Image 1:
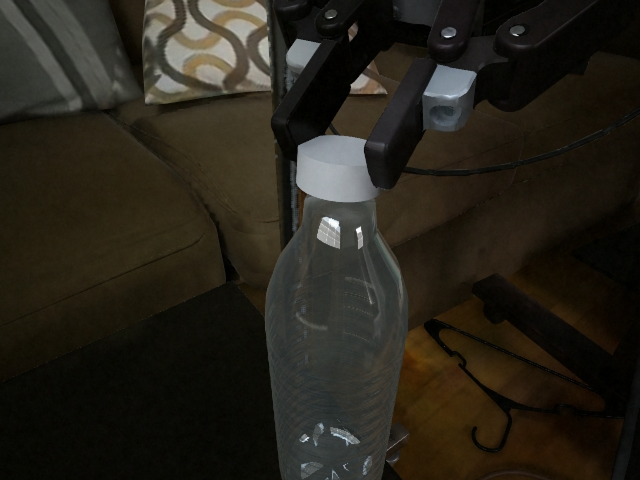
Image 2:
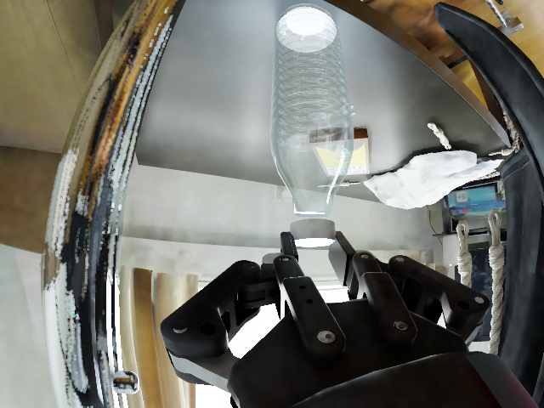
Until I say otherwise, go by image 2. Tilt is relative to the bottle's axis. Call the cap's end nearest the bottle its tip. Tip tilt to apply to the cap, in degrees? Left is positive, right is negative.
-1.8°
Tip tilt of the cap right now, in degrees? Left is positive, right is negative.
+1.8°
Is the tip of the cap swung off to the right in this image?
No.
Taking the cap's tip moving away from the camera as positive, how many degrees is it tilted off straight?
6.5°
